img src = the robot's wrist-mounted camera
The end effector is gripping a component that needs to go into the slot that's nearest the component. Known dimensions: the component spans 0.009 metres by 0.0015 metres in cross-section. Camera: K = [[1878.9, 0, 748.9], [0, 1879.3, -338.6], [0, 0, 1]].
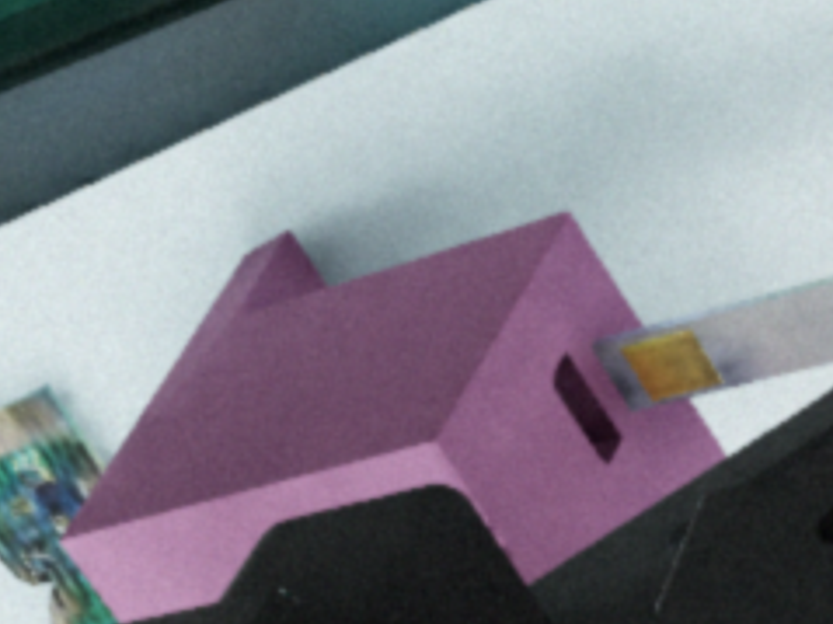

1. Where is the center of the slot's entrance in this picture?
(586, 409)
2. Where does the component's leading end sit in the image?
(613, 375)
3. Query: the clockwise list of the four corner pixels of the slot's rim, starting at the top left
(565, 351), (622, 437), (607, 468), (549, 381)
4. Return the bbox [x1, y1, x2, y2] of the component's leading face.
[591, 339, 635, 412]
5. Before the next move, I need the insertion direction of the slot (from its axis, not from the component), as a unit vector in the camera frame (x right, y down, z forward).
[-0.82, 0.38, 0.43]
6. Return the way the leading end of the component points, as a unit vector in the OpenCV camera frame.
[-0.82, 0.37, 0.44]
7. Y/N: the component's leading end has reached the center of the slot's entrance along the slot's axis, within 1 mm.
Yes
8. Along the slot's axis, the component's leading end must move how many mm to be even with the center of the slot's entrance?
0.5 mm
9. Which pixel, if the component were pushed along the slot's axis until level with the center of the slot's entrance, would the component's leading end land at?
(610, 376)
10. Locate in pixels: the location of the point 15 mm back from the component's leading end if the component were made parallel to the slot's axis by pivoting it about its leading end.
(724, 345)
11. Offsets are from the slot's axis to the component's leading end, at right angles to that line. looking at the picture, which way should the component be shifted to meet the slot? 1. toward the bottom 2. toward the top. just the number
1
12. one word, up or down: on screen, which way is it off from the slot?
up
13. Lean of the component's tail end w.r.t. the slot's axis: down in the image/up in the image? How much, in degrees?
Down, 0.7°
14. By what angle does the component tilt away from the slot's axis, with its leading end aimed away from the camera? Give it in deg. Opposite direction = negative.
0.3
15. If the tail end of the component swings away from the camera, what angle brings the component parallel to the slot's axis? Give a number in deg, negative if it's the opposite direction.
0.3
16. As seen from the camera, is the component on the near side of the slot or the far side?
far
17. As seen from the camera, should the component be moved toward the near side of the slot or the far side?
near
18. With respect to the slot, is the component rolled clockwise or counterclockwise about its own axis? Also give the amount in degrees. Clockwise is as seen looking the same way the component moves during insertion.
Clockwise, 1.2°
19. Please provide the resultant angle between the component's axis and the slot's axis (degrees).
0.7°
